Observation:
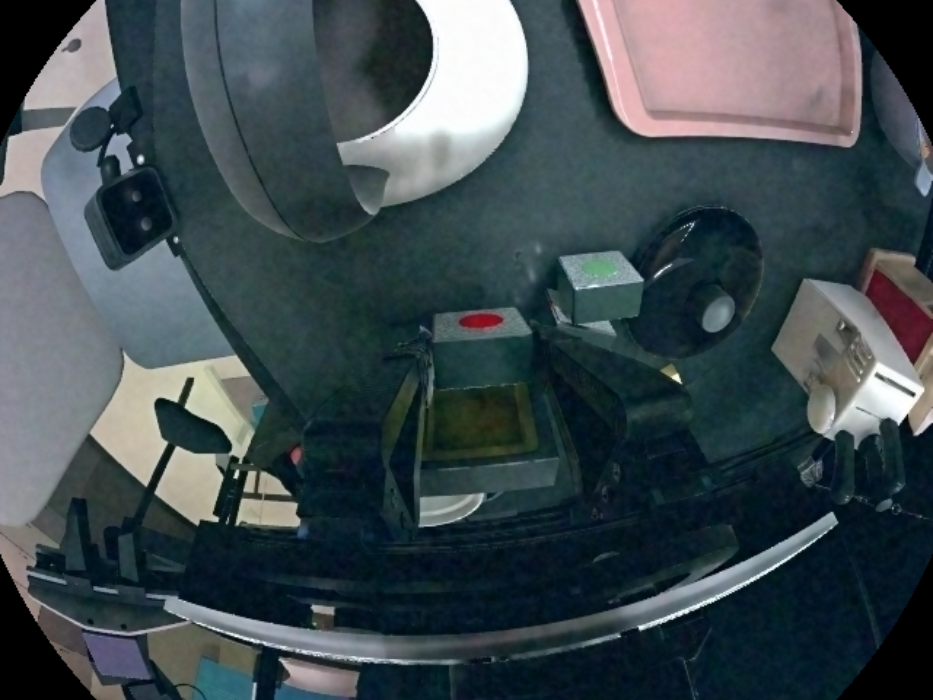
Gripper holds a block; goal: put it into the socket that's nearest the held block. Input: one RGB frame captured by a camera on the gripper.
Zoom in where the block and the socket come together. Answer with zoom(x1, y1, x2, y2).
zoom(370, 280, 570, 480)
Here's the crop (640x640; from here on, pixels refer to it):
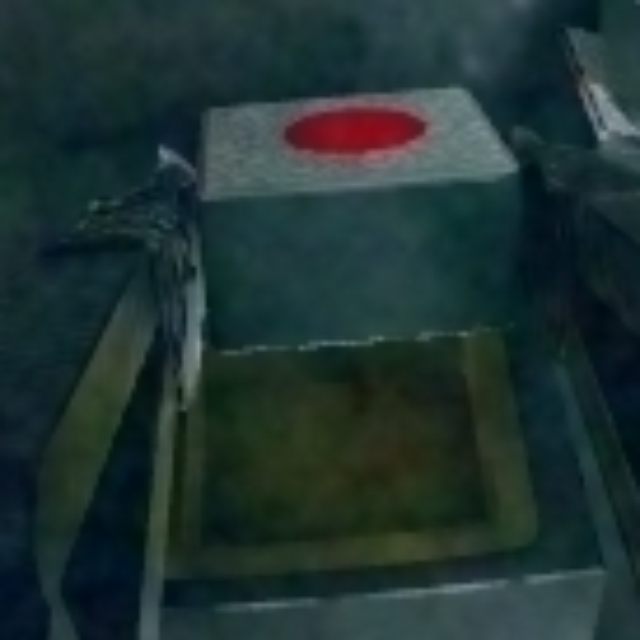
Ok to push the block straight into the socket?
Not yet. Tilt the block's back end 3 degrees left and 19 degrees to the near side, pivoting on its leading end. Roll it 3 degrees clockwise, as seen from its back end. Move the block 4.5 mm left and 11.1 mm to the near side. Then push it straight in.
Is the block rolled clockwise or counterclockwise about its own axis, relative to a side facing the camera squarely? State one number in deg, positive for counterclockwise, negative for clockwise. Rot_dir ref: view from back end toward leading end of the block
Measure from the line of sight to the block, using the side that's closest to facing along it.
+5
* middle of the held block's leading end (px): (355, 288)
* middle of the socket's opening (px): (335, 420)
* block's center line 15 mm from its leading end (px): (350, 181)
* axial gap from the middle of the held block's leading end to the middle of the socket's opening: 13.5 mm
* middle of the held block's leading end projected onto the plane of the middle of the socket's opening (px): (361, 358)
